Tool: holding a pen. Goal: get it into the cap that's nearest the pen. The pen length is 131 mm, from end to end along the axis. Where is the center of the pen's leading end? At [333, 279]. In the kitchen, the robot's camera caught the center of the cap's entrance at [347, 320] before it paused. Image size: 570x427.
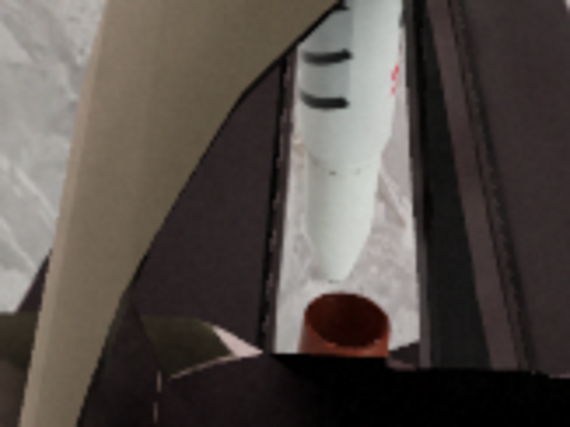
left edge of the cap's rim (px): [308, 313]
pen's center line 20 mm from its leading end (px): [340, 186]
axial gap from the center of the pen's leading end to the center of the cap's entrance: 5 mm
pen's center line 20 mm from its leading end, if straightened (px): [351, 137]
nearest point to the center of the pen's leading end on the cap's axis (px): [351, 286]
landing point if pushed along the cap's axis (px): [329, 312]
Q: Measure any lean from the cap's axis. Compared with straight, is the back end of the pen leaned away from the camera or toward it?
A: Toward the camera
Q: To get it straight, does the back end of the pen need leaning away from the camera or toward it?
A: Away from the camera
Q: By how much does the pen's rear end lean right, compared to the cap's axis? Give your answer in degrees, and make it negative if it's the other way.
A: -1.5
